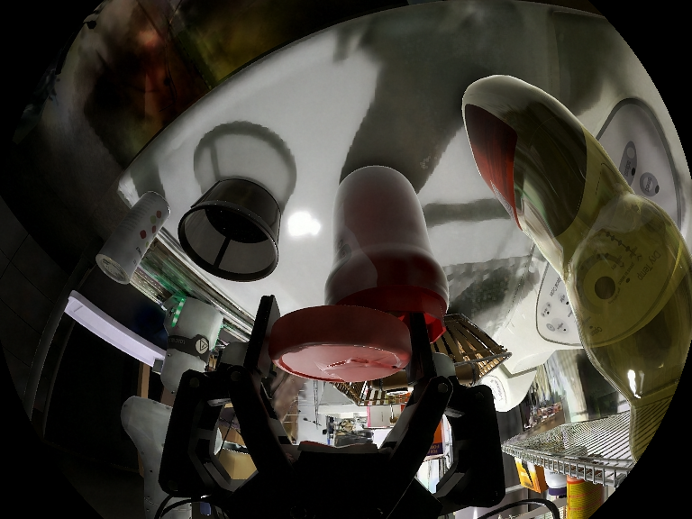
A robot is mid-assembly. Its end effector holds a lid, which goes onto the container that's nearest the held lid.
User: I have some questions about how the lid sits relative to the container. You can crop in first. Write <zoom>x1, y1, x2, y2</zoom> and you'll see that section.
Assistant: <zoom>130, 139, 510, 519</zoom>
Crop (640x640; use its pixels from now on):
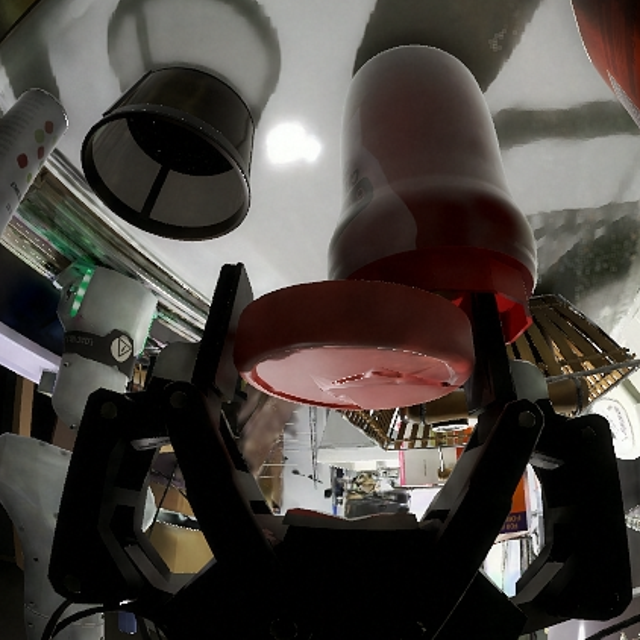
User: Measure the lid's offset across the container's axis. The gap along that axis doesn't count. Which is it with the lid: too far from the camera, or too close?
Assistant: Too close to the camera, 9 mm.
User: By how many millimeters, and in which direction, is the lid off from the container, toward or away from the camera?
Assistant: 9 mm toward the camera
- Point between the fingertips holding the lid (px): x=357, y=268
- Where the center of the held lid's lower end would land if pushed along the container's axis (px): x=354, y=326
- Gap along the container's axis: 4 mm
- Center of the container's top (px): x=438, y=334
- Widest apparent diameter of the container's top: 190 px
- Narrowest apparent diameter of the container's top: 74 px
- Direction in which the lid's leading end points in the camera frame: [0.01, -0.74, 0.67]
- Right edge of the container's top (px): x=529, y=326
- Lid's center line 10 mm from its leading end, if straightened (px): x=353, y=372
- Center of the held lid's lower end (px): x=354, y=338
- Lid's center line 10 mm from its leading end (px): x=353, y=371
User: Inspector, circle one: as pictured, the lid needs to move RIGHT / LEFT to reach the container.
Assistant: Right
